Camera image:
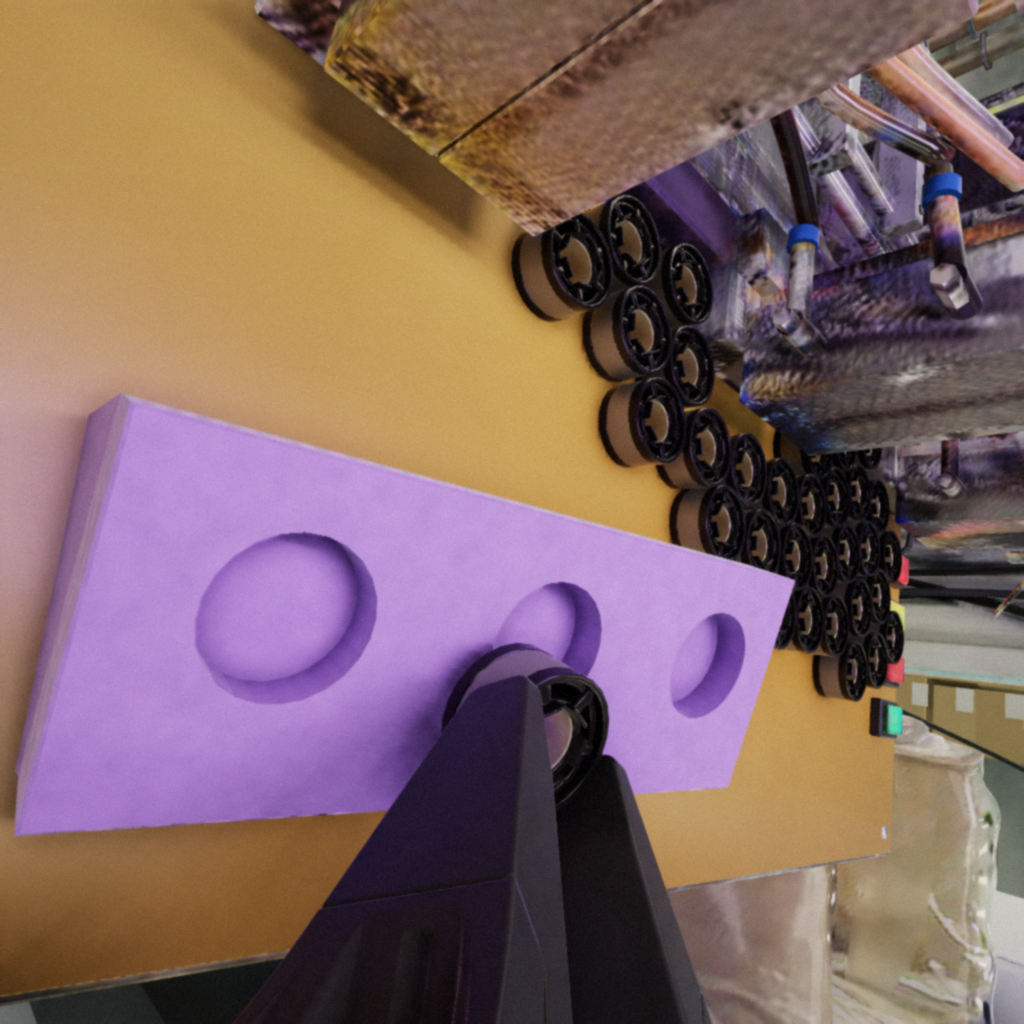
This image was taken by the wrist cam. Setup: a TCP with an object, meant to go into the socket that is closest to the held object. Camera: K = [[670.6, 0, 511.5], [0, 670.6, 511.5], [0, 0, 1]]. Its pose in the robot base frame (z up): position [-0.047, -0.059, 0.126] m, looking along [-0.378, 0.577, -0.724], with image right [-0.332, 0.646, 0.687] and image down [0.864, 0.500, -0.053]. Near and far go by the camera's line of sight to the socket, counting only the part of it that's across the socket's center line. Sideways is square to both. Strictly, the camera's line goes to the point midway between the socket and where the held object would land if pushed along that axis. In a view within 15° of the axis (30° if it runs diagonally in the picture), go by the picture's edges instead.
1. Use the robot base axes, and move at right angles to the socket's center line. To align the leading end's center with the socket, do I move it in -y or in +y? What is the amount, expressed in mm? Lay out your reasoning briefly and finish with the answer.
Move down in the image ≈ -14.2 mm, along [0.95, -0.08, -0.30]
Move away from the camera ≈ 5.9 mm, along [0.07, 1.00, -0.02]
y: -14.2 × -0.08 + 5.9 × 1.0 = 7.0 mm
=> +y, 7.0 mm

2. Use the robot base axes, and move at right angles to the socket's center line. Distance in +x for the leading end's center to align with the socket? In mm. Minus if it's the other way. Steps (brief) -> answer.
Move down in the image ≈ -14.2 mm, along [0.95, -0.08, -0.30]
Move away from the camera ≈ 5.9 mm, along [0.07, 1.00, -0.02]
x: -14.2 × 0.95 + 5.9 × 0.07 = -13.1 mm
=> -13.1

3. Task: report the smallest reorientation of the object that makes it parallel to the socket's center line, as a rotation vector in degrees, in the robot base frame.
[1, 1, 0]

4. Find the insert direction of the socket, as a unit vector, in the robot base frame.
[-0.30, 0.00, -0.95]

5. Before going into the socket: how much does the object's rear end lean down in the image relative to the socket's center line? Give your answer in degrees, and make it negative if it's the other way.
-1

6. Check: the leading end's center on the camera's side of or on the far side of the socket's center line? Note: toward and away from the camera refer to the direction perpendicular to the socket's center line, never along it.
Camera's side

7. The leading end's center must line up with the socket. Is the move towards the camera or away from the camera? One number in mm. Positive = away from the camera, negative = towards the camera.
5.9

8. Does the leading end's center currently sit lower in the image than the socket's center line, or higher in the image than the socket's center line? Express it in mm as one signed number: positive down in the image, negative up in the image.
14.2

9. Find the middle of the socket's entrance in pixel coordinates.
[549, 648]

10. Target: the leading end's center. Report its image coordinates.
[503, 710]

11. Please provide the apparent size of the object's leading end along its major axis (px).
148 px

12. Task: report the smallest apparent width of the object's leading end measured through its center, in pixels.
103 px

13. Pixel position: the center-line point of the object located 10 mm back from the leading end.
[537, 737]

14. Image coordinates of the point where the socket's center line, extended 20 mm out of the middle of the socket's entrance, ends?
[619, 692]

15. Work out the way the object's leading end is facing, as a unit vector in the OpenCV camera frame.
[-0.57, -0.21, 0.79]

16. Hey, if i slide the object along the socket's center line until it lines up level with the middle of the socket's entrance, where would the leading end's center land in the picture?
[488, 697]

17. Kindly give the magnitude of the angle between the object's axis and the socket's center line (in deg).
1°
